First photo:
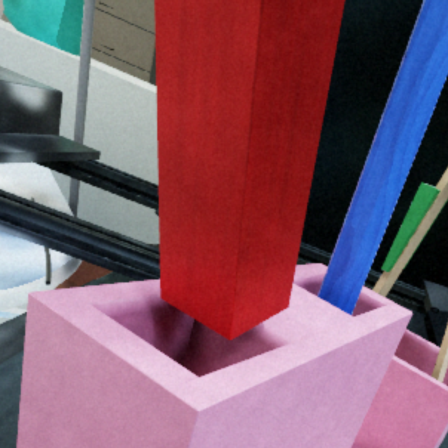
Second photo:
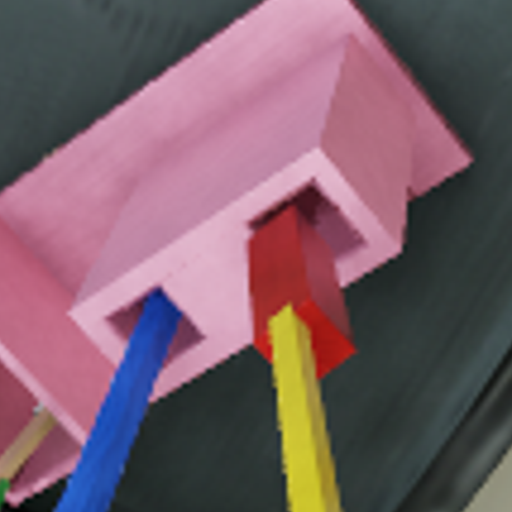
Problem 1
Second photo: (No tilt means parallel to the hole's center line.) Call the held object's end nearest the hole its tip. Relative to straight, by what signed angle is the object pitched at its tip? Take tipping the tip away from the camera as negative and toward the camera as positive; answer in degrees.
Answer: -11°
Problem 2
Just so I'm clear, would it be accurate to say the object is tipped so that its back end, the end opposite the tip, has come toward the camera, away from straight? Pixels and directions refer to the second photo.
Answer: Yes
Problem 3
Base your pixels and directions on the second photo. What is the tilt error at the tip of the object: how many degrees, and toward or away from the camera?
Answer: 11° away from the camera
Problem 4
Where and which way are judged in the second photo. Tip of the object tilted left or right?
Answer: Left
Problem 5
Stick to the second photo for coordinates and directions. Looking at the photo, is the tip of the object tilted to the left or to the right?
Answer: To the left.
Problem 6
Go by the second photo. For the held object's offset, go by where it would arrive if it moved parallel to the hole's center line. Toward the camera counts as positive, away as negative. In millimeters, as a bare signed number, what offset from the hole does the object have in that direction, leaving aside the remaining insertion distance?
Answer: -1.4
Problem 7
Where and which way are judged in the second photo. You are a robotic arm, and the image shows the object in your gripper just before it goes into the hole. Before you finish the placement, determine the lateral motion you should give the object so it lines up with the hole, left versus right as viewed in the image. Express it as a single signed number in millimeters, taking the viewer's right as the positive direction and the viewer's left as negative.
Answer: +3.4 mm
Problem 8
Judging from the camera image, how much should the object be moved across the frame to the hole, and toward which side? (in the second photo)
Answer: 3.4 mm toward the right
